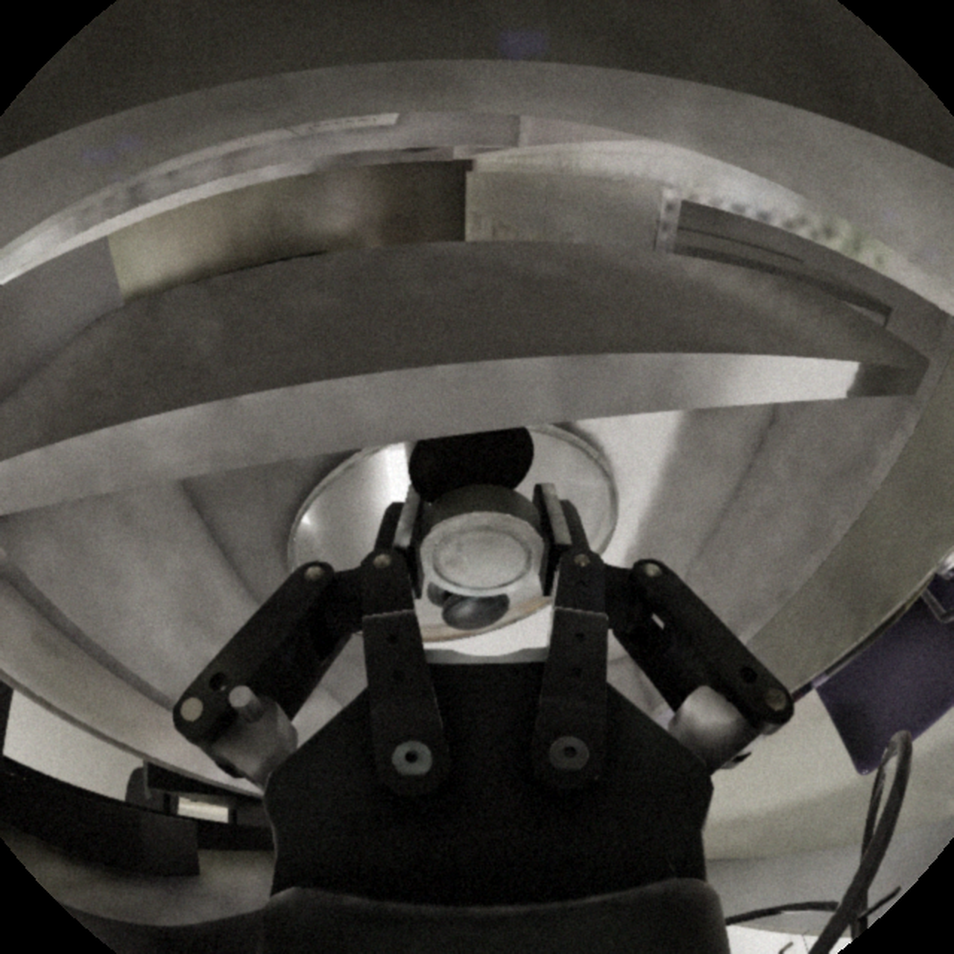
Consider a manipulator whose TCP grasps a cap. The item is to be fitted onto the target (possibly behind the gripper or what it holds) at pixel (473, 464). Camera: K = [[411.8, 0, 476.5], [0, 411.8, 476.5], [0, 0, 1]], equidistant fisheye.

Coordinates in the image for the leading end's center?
(481, 530)
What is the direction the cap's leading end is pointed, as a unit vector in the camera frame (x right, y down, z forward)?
[-0.02, -0.63, 0.78]
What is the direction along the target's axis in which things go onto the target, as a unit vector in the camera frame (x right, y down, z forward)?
[-0.24, -0.65, 0.72]
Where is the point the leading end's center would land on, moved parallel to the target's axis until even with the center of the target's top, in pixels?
(475, 512)
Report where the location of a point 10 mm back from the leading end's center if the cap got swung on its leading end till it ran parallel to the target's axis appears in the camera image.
(489, 553)
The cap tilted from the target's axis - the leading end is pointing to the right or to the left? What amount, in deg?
right, 12°
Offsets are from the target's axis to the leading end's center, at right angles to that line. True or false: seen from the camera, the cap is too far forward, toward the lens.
False
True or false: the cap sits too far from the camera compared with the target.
True
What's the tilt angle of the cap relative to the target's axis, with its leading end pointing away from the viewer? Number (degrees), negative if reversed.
6
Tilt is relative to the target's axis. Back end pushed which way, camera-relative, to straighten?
Away from the camera.
